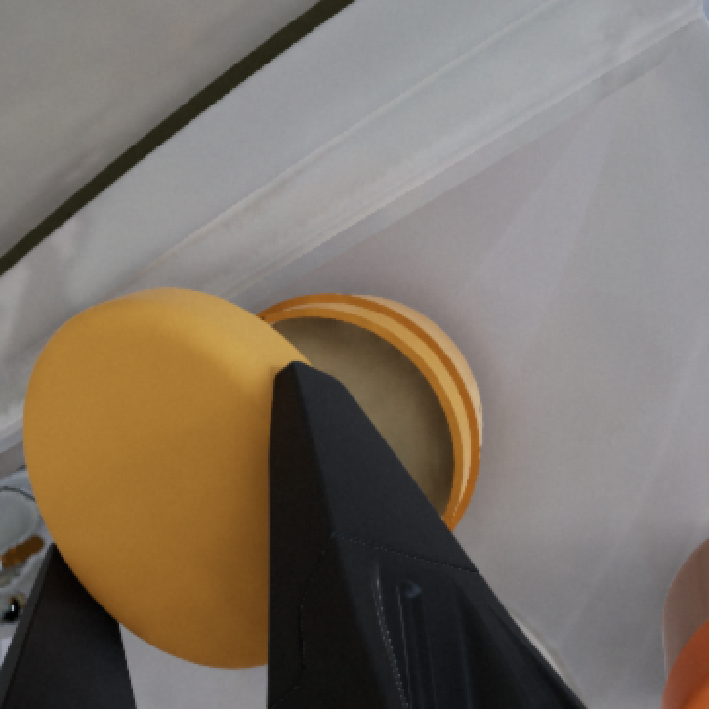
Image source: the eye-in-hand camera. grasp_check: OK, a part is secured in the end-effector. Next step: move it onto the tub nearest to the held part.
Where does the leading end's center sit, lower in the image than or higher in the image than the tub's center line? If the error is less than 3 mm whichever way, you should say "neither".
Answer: higher
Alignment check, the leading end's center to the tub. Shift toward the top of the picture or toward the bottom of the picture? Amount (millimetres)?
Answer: 4.2 mm down
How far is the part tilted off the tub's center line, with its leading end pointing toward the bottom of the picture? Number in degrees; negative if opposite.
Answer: -7
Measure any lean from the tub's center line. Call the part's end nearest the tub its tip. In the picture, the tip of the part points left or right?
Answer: right
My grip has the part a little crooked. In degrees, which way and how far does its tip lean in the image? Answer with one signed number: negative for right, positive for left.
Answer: -7°
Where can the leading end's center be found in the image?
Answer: (194, 477)
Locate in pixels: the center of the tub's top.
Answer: (315, 457)
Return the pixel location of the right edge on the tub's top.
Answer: (464, 484)
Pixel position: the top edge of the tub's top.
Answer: (324, 306)
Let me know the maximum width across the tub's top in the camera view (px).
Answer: 296
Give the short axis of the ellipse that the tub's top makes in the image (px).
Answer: 265
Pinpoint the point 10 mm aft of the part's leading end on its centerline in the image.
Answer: (160, 499)
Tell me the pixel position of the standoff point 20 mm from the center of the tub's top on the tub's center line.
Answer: (279, 487)
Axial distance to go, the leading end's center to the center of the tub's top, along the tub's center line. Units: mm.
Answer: 33.6 mm
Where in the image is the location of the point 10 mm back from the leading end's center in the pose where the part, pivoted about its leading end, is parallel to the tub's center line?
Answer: (165, 495)
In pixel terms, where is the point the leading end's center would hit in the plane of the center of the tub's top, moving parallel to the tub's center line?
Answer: (267, 431)
